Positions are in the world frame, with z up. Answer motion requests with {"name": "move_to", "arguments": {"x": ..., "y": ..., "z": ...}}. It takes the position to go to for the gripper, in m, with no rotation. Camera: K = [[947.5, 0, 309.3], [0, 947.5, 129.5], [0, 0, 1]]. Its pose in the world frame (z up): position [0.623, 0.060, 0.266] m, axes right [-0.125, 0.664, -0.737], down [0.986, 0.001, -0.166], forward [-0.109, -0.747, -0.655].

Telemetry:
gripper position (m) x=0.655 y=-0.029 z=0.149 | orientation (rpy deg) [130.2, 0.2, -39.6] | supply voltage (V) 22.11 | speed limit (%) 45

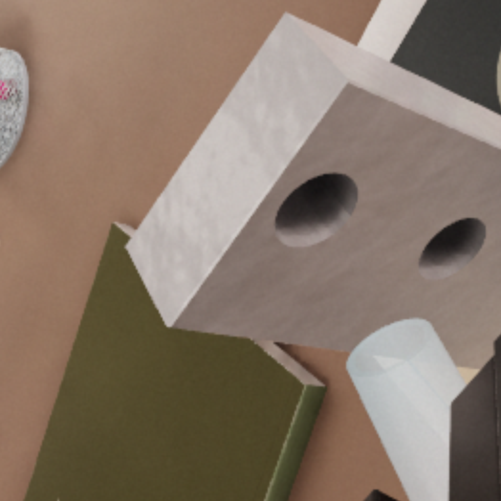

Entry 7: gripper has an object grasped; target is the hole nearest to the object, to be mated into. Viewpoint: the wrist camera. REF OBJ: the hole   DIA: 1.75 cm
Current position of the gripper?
x=0.655 y=-0.029 z=0.149
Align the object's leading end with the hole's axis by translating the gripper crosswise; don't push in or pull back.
{"name": "move_to", "arguments": {"x": 0.652, "y": -0.027, "z": 0.147}}
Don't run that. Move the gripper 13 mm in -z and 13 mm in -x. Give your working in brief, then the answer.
Now at x=0.655 y=-0.029 z=0.149
Move by x=-0.013 y=0.000 z=-0.013
x: 0.655 - 0.013 = 0.642
y: -0.029 + 0.000 = -0.029
z: 0.149 - 0.013 = 0.136
=> {"name": "move_to", "arguments": {"x": 0.642, "y": -0.029, "z": 0.136}}
